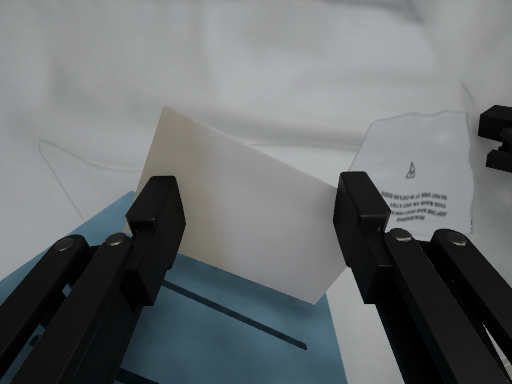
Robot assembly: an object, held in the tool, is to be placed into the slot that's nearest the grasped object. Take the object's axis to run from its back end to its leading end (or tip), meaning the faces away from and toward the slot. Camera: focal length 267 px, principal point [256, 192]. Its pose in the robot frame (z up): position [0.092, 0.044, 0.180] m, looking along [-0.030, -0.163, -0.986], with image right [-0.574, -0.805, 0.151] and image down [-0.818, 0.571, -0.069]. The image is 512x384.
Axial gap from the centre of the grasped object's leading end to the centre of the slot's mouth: 10.6 mm

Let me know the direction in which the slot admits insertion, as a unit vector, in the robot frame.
[-0.42, 0.78, -0.47]
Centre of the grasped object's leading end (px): [225, 270]

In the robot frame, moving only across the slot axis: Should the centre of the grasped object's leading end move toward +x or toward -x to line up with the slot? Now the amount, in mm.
2.5 mm -x

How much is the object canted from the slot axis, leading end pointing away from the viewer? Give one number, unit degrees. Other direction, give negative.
4

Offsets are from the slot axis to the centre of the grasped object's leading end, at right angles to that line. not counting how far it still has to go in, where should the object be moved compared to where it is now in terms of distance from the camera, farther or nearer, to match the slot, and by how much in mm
nearer, 6.0 mm

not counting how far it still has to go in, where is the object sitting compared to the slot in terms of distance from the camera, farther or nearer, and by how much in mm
farther, 6.0 mm
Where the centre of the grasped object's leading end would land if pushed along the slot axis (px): [213, 290]

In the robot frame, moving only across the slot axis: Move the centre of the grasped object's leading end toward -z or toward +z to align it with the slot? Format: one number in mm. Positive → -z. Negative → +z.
-5.6
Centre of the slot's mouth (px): [212, 305]
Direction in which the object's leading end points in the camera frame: [-0.44, 0.80, 0.41]

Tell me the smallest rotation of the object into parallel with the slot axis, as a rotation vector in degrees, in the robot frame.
[3, 1, -1]
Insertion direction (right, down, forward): [-0.46, 0.82, 0.35]
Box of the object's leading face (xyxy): [123, 230, 313, 305]

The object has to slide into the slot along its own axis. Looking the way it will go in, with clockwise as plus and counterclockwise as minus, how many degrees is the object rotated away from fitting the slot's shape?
-5°
